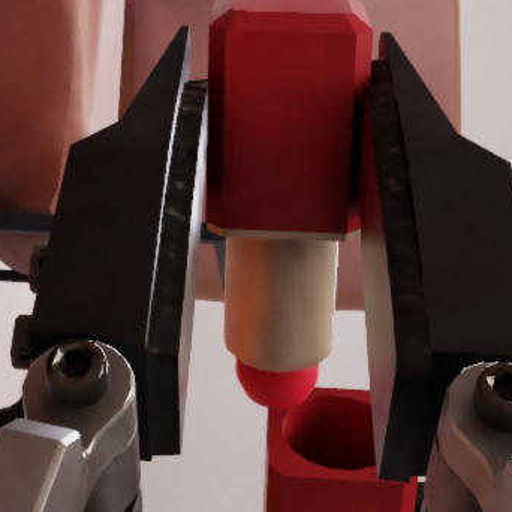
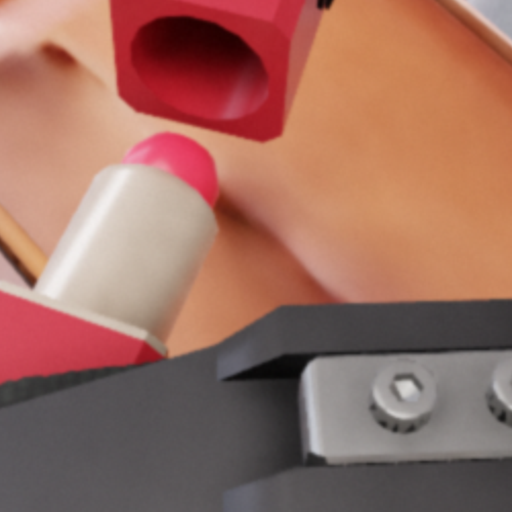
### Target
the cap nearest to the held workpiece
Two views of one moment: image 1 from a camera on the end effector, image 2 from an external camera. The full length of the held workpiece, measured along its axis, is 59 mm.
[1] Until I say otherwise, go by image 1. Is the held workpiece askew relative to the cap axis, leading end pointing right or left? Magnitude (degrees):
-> 1° right
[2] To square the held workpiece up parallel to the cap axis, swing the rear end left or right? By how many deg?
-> 1° right
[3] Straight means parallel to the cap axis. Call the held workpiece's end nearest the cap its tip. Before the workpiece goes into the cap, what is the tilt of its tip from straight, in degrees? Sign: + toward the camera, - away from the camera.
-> +5°
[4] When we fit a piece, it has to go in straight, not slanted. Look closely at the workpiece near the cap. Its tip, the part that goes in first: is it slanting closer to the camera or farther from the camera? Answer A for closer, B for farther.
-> A
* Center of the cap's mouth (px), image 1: [339, 431]
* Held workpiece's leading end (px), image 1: [276, 400]
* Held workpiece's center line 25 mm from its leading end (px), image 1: [281, 240]
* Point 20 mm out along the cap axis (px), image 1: [348, 311]
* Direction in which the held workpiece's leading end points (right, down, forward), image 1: [-0.01, 0.97, 0.23]
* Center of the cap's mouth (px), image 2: [199, 70]
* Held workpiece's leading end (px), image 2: [186, 148]
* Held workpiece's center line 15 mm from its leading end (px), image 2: [136, 246]
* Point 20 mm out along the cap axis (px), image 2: [144, 206]
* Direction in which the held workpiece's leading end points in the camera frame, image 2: [0.34, -0.80, 0.49]
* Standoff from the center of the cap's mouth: 4.3 mm
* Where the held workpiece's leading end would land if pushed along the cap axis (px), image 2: [196, 121]
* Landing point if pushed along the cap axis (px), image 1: [274, 425]
